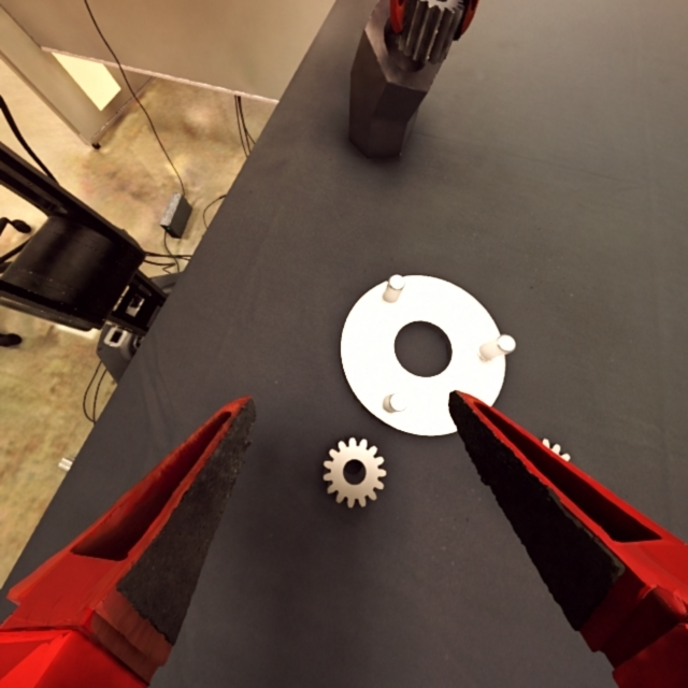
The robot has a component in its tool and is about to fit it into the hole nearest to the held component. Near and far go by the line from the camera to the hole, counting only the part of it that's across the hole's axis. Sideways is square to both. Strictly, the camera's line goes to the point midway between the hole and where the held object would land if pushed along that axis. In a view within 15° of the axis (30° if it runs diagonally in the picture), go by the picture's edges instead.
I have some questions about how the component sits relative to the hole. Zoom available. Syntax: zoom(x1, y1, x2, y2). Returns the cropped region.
zoom(330, 0, 520, 190)
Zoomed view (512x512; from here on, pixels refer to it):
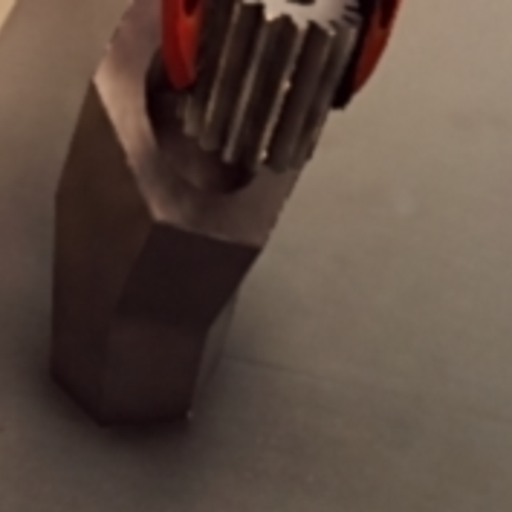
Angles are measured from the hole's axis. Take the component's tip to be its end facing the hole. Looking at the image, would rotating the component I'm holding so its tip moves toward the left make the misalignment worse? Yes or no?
No
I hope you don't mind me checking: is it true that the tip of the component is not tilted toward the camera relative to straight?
No
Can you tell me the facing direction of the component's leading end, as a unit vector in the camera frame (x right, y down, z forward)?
[-0.15, 0.33, 0.93]
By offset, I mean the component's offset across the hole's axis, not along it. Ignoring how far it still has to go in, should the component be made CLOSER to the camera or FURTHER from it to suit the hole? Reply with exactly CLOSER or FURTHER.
FURTHER
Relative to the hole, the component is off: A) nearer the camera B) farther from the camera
A
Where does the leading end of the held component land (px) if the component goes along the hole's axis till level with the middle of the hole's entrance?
(221, 175)
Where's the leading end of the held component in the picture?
(244, 134)
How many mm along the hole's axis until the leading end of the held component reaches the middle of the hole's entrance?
12 mm
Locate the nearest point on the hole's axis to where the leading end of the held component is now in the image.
(229, 69)
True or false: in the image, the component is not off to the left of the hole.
True
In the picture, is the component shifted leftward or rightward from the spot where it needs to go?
It's shifted rightward.
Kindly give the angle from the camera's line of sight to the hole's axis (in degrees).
54°
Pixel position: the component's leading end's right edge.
(310, 161)
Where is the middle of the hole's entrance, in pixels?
(207, 114)
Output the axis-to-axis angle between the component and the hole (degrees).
25°
